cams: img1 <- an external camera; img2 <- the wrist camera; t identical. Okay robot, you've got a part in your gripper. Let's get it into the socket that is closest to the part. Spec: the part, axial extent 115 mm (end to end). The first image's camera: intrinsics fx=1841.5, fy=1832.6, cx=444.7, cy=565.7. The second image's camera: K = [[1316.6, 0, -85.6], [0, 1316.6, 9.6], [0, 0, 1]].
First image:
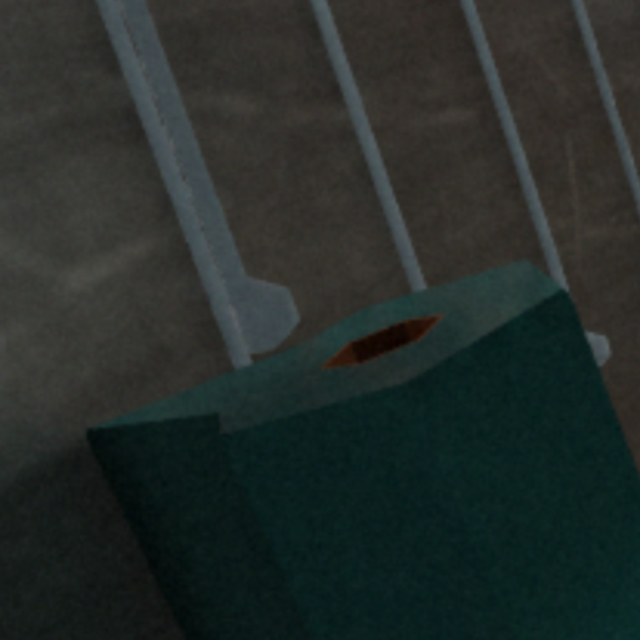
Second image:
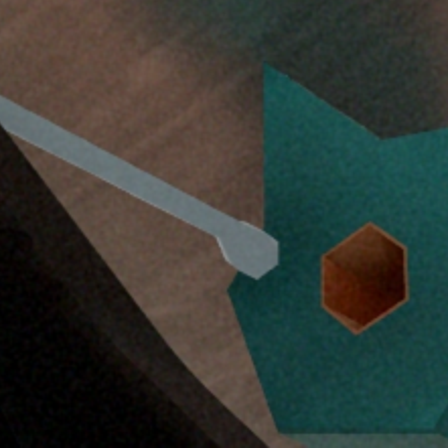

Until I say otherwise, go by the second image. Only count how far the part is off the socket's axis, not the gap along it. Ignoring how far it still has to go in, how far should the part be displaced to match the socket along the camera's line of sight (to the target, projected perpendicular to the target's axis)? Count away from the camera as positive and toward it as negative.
-7.6 mm
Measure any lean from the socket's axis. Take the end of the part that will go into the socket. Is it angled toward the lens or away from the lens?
Away from the lens
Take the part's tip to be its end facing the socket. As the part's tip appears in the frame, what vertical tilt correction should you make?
Tip tilted down
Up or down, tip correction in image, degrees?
Down 2°
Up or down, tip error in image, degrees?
Up 2°
